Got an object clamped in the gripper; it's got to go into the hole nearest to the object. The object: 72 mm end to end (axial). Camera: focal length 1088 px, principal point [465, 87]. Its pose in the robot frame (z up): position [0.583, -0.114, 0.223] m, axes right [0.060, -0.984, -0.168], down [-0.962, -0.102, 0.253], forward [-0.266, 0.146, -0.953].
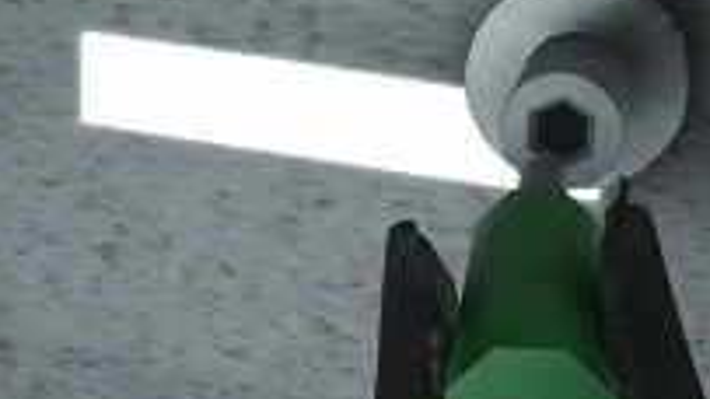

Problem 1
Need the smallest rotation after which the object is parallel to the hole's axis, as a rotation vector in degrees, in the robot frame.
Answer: [-5, 0, 0]
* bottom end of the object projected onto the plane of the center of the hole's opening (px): [555, 122]
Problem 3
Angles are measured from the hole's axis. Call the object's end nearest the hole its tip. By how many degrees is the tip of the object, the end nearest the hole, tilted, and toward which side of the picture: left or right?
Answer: 5° to the left
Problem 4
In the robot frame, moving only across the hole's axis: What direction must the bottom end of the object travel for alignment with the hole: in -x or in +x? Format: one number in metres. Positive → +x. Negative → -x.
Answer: -0.002
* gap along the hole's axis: 0.023 m
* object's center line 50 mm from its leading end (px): [535, 313]
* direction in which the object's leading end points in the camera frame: [0.08, -0.27, 0.96]
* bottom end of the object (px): [542, 163]
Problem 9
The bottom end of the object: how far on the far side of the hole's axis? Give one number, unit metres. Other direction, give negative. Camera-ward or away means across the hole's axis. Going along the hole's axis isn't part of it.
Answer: -0.001
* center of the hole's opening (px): [561, 132]
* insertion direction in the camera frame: [0.17, -0.25, 0.95]
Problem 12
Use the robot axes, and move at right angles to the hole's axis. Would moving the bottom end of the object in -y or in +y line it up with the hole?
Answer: -y
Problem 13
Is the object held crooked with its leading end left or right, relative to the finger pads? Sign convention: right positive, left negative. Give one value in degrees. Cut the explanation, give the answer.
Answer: 0
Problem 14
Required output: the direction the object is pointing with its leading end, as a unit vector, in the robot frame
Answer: [0.01, 0.09, -1.00]
